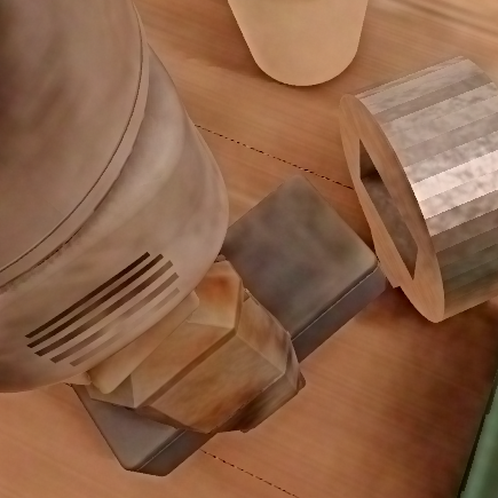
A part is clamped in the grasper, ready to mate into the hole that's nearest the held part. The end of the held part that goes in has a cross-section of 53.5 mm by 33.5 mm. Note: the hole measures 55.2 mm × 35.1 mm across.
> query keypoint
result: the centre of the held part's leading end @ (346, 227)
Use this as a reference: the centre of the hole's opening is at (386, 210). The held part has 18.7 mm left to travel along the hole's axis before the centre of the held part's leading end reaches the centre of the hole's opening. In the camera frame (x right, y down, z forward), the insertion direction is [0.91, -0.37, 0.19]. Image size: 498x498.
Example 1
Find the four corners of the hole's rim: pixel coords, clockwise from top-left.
(359, 137), (418, 247), (413, 281), (360, 178)
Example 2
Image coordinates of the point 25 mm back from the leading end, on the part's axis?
(299, 266)
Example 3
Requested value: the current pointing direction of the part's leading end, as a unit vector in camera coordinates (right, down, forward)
[0.76, -0.63, 0.12]
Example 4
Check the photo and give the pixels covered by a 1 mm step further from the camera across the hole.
0.5
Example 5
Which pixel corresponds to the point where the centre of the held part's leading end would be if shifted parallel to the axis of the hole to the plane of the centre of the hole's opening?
(386, 210)
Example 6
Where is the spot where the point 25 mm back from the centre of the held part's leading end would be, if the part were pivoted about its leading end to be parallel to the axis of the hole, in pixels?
(290, 250)
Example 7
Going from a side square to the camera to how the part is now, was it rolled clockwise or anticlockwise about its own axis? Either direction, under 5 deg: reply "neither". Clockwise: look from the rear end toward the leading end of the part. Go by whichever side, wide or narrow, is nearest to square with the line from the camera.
Anticlockwise
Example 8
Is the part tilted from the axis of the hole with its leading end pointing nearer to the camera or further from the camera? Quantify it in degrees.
4 deg nearer
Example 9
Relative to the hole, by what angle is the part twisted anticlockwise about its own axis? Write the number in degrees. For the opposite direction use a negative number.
1
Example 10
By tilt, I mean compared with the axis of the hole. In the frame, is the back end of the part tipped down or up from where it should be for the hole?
down
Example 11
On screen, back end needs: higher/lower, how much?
Higher, 17°
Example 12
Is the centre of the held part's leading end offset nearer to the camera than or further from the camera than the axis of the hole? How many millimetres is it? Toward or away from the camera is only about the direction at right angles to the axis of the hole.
Can't tell exactly from this view: somewhere between 8.0 mm nearer and 2.0 mm further. A closer look or another angle would help.
